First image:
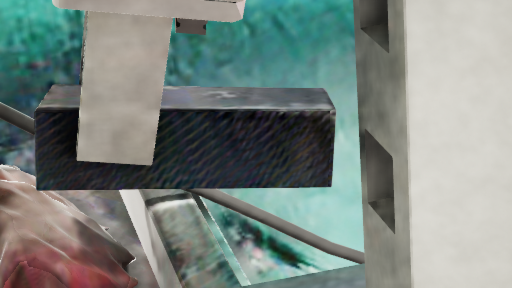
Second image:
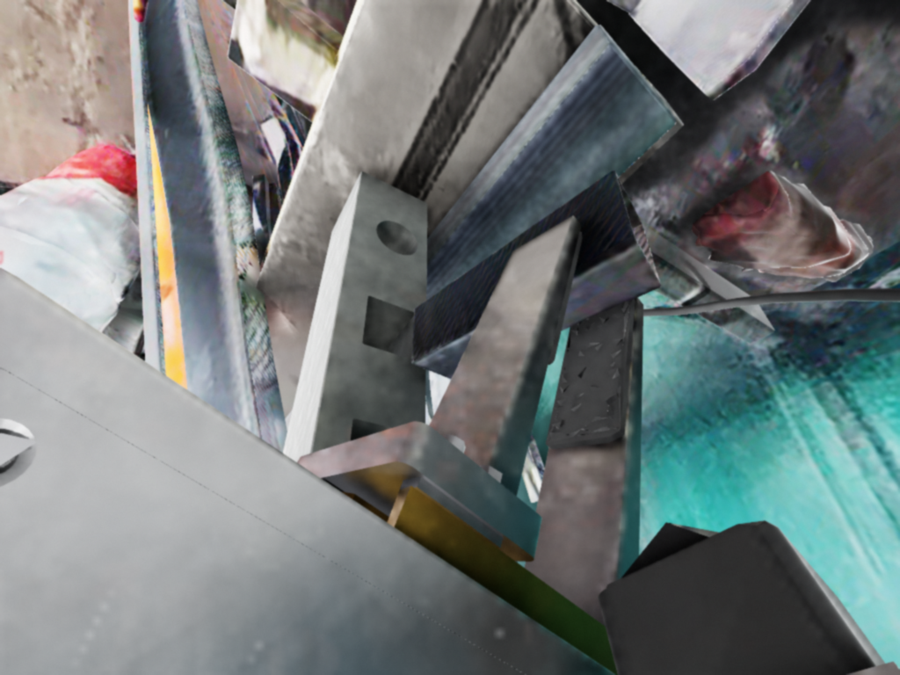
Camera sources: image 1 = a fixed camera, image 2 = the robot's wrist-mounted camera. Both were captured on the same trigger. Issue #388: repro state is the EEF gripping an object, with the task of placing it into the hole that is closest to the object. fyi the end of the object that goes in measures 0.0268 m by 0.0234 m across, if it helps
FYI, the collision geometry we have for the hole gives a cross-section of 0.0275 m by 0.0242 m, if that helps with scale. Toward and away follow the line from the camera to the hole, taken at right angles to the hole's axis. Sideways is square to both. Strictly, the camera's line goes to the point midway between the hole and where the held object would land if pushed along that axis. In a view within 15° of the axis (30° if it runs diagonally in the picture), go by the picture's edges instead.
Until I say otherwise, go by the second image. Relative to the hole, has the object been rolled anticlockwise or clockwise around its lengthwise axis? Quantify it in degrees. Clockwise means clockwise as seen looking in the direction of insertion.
3 degrees anticlockwise

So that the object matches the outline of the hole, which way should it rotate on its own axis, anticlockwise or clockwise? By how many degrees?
3 degrees clockwise

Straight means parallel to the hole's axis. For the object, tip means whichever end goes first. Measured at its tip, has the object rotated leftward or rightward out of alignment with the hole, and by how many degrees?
Leftward, 14°

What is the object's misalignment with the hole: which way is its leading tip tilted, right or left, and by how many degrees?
Left, 14 degrees

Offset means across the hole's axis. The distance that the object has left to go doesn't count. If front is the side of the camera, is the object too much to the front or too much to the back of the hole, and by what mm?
Too much to the front, 3.4 mm.

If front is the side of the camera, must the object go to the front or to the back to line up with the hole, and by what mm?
To the back, 3.4 mm.

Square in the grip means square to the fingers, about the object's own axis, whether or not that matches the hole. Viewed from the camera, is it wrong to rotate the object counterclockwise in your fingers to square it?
Yes

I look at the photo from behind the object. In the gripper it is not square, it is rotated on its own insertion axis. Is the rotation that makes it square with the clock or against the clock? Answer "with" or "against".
with

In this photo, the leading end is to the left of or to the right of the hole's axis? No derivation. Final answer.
Right

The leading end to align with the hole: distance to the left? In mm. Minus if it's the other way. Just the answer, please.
18.2
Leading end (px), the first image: [329, 137]
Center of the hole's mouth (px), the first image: [379, 180]
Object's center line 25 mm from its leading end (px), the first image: [253, 137]
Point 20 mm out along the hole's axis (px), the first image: [321, 192]
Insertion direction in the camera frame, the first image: [0.95, -0.19, 0.24]
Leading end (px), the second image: [431, 344]
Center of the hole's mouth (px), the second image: [390, 327]
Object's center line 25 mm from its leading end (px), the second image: [474, 320]
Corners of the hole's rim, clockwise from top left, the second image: [368, 295], [415, 312], [414, 360], [362, 343]
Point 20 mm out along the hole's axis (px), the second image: [411, 300]
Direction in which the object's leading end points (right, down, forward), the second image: [-0.69, 0.38, 0.62]
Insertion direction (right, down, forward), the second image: [-0.52, 0.55, 0.66]
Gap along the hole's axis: 11.2 mm
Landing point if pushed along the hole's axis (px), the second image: [419, 357]
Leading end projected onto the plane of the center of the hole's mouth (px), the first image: [362, 131]

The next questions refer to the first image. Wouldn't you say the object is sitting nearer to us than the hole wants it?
No
